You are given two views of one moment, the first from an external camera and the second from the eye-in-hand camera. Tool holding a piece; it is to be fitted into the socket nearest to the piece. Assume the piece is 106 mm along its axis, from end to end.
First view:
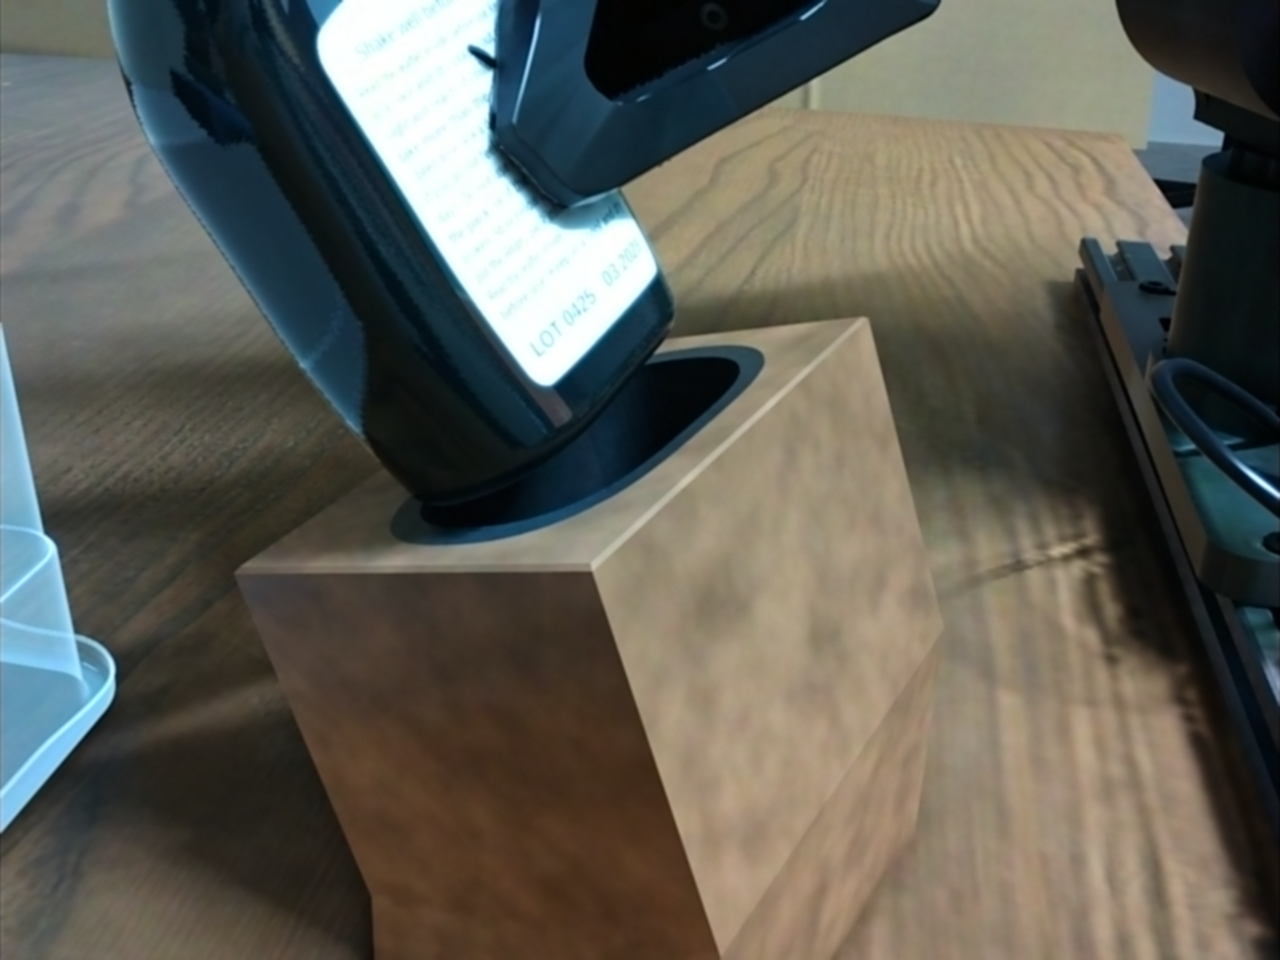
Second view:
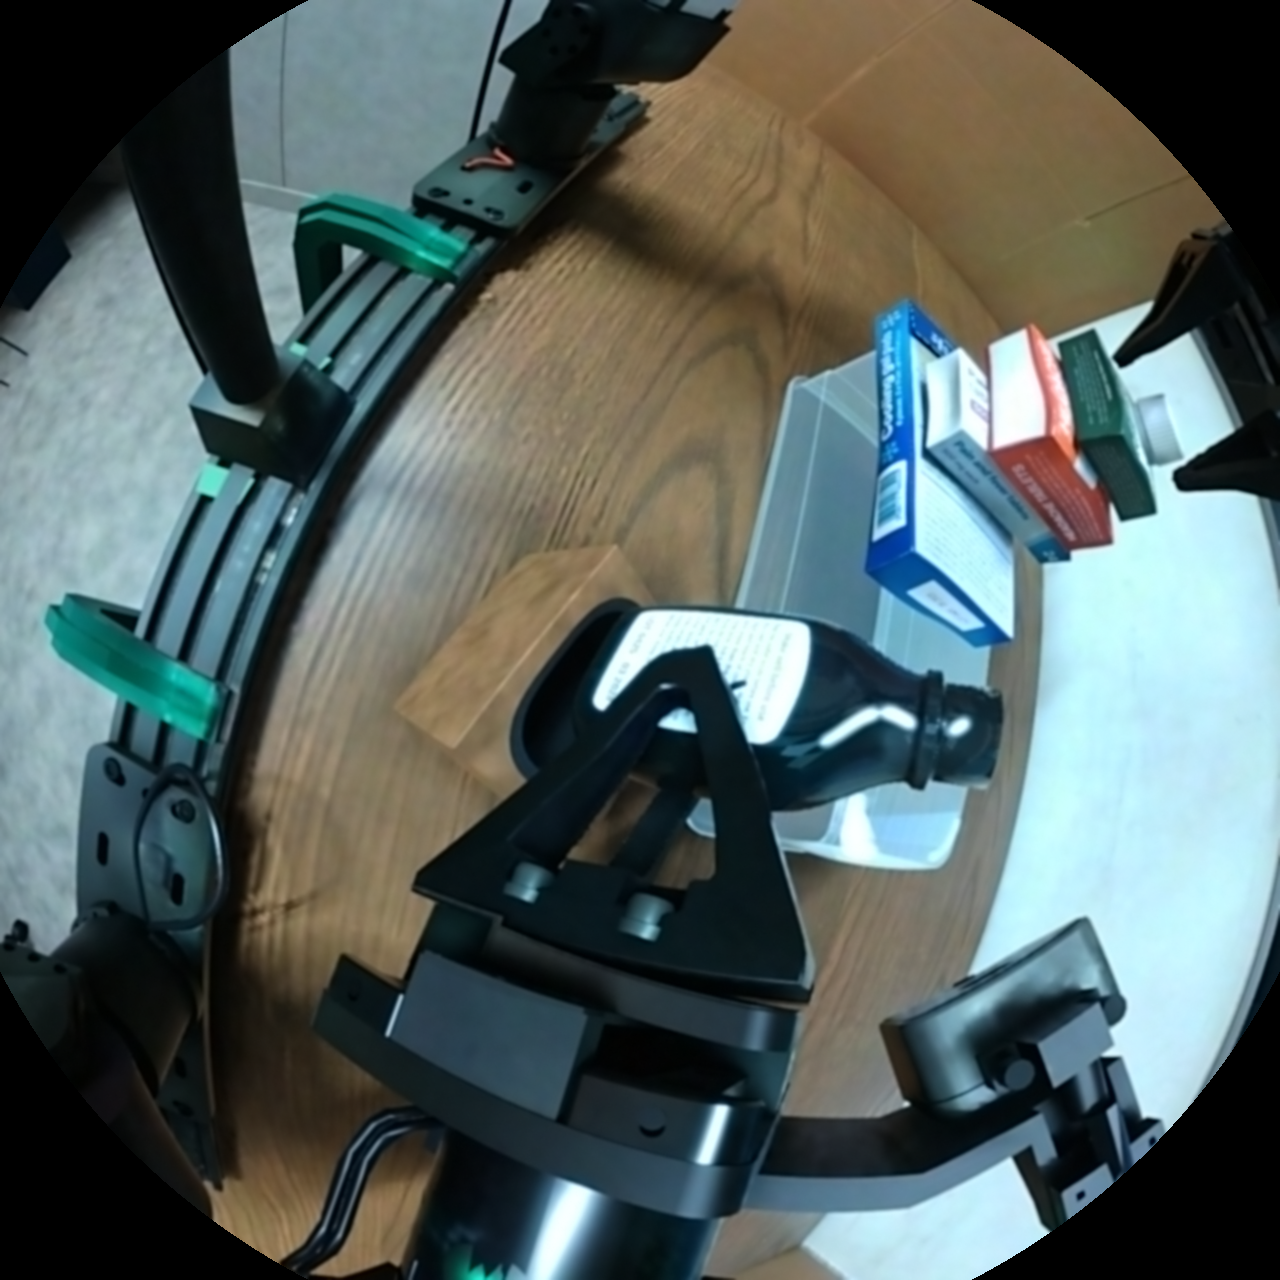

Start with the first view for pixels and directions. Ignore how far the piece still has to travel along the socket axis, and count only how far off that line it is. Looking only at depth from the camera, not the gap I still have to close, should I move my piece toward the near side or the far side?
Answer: Toward the far side.
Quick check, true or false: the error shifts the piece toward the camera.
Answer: True
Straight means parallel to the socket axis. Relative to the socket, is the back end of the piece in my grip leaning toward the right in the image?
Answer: No
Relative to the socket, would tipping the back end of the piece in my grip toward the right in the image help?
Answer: Yes
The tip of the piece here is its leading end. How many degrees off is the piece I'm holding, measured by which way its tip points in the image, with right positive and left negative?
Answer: 14.7°
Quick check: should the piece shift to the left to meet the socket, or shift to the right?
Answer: It should shift to the right.
